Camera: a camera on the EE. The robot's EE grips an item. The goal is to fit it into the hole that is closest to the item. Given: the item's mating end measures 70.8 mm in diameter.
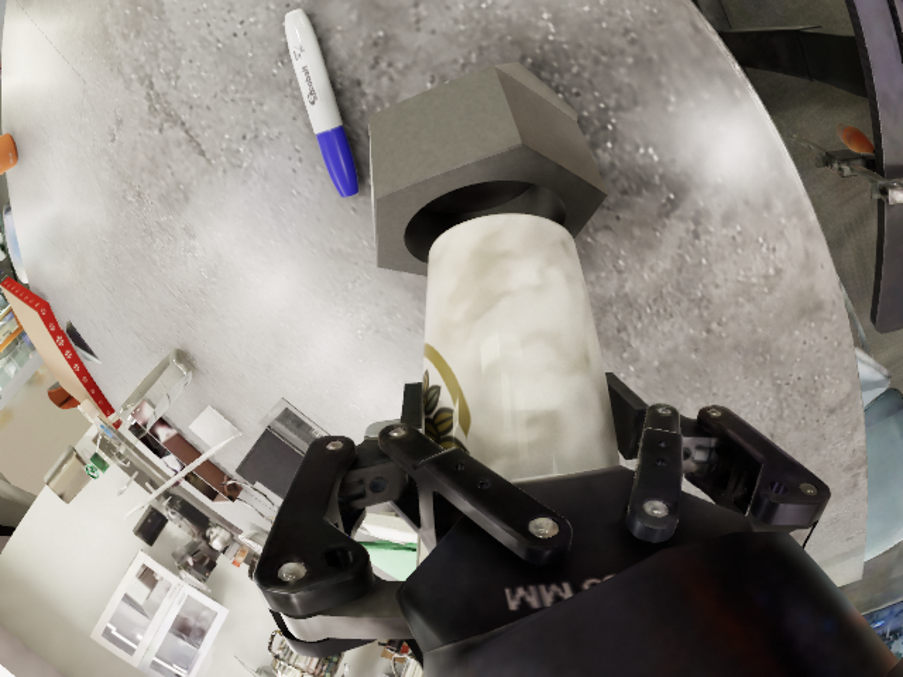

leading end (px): [501, 249]
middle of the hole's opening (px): [486, 231]
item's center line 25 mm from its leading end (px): [506, 300]
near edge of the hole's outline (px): [474, 184]
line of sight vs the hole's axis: 60 degrees
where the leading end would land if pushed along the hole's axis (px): [496, 229]
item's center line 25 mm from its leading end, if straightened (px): [512, 299]

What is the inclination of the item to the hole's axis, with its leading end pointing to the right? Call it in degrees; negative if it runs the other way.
6

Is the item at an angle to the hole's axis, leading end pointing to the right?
yes

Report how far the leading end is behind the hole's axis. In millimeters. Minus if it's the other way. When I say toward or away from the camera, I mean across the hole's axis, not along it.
-0.3
